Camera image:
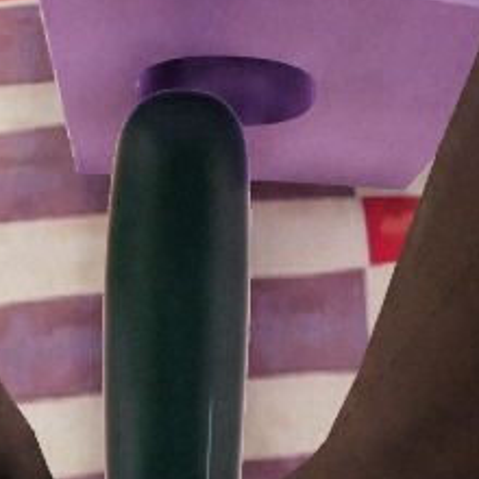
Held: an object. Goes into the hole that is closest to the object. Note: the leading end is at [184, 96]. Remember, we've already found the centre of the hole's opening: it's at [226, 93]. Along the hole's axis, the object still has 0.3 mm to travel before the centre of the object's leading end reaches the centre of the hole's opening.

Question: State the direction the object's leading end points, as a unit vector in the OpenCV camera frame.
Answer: [0.01, -0.99, 0.16]

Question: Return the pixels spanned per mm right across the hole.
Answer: 8.6

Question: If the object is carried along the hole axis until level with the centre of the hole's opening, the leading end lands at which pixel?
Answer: [184, 94]

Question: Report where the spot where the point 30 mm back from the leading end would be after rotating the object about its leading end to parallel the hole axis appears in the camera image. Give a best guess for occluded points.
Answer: [176, 351]

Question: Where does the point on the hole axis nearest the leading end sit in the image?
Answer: [226, 95]

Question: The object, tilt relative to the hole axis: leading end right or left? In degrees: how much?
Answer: Right, 0.3°
